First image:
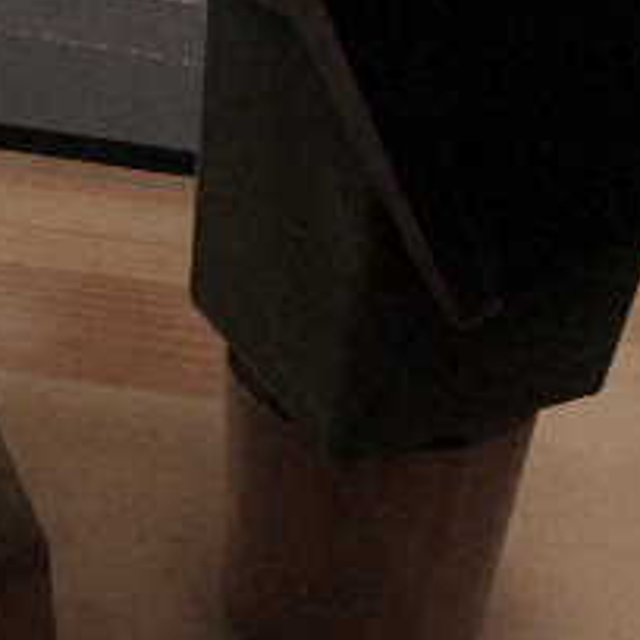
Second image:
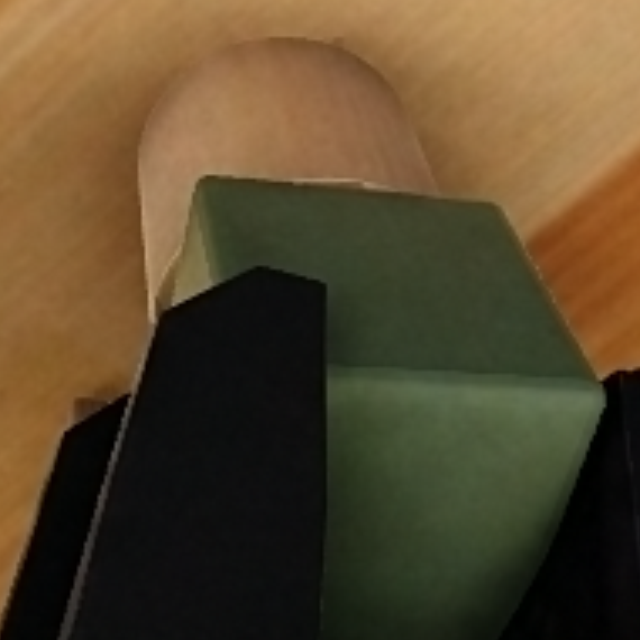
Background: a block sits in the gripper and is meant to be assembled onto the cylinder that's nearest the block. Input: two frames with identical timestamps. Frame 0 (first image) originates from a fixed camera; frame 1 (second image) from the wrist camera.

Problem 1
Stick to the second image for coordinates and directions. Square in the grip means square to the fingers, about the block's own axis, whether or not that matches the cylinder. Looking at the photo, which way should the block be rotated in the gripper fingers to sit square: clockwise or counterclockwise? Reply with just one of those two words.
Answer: clockwise

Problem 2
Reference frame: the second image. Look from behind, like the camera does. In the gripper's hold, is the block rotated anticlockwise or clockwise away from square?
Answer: It's rotated anticlockwise by 11.1 degrees.

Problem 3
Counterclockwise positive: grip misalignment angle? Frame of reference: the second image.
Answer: +11.1°

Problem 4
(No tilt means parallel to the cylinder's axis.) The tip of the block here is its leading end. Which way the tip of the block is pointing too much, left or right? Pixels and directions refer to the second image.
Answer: It points too much to the left.
